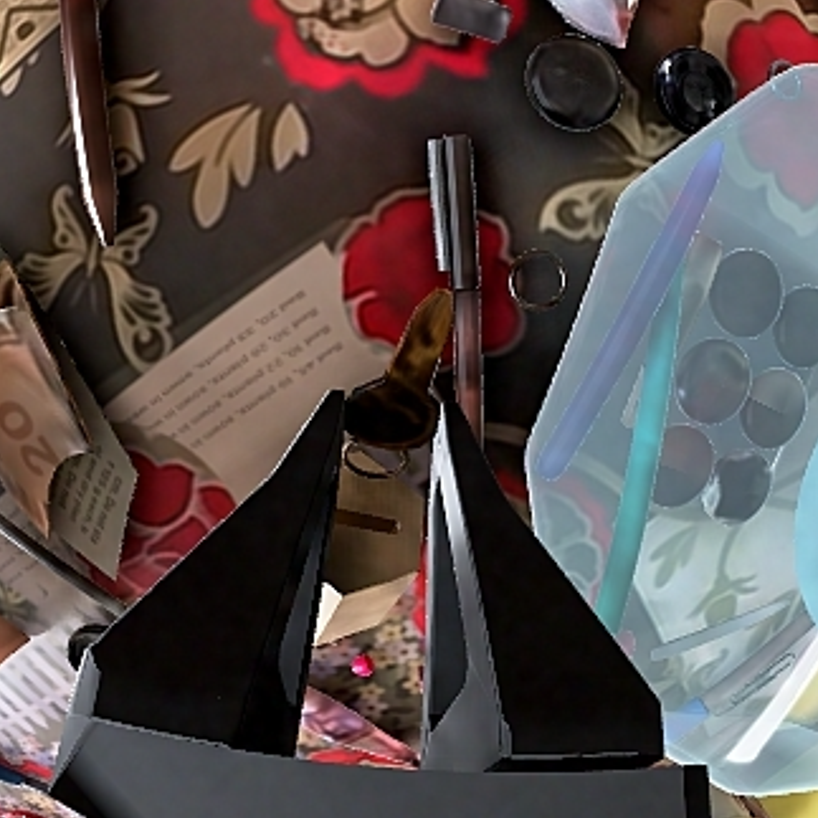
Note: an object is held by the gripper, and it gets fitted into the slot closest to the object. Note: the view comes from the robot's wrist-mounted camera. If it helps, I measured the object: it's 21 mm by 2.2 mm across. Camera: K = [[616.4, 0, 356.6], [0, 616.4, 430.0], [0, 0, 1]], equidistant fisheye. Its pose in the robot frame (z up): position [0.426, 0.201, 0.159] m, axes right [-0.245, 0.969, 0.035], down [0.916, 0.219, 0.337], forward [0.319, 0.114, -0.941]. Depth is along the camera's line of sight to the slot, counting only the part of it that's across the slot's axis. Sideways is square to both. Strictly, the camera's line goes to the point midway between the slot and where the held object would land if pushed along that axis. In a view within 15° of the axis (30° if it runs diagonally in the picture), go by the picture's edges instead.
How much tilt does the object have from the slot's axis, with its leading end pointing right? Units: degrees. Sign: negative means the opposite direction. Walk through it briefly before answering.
Leading end at [367, 476]
50 mm back along its center line: [434, 314]
If it were straight, that would be at [437, 319]
The difference has a component of 4.1 px left
At about 5.91 px/mm, that's 4.1 / 5.91 = 0.7 mm
Its back end leans asin(0.7 / 50) = 1° that way, so its leading end points right
Answer: +1
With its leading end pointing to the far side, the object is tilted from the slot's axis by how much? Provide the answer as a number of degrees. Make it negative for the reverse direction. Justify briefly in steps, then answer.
If it were straight, the object would be seen about 35° from end-on
It's seen about 36° from end-on
Its back end leans 36 - 35 = 1° to the far side, so its leading end points to the near side
Answer: -1
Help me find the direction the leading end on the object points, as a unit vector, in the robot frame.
[0.85, 0.01, -0.53]
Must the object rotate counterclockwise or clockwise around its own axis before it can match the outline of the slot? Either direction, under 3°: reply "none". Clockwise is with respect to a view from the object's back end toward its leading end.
none
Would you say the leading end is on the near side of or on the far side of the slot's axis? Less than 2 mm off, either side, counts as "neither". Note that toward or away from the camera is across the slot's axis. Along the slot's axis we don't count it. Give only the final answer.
far side
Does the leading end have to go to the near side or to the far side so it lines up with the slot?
near side
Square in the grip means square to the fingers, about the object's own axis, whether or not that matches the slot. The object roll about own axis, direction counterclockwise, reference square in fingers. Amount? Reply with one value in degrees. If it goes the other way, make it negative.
-1
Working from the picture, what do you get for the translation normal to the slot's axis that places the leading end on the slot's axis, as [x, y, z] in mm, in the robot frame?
[6.3, -2.1, 9.7]
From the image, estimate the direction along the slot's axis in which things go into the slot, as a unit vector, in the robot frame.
[0.84, 0.00, -0.54]
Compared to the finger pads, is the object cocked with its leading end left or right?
left
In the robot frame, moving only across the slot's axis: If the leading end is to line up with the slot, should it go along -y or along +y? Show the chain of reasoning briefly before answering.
Move right ≈ 0.9 mm, along [0.14, 0.97, 0.22]
Move to the far side ≈ -11.7 mm, along [-0.53, 0.26, -0.81]
y: 0.9 × 0.97 + -11.7 × 0.26 = -2.2 mm
Answer: -y
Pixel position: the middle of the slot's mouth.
[352, 518]
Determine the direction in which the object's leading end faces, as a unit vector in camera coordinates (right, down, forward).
[-0.22, 0.60, 0.77]
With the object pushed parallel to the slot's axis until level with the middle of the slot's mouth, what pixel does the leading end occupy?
[366, 477]
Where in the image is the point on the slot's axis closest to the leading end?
[352, 517]
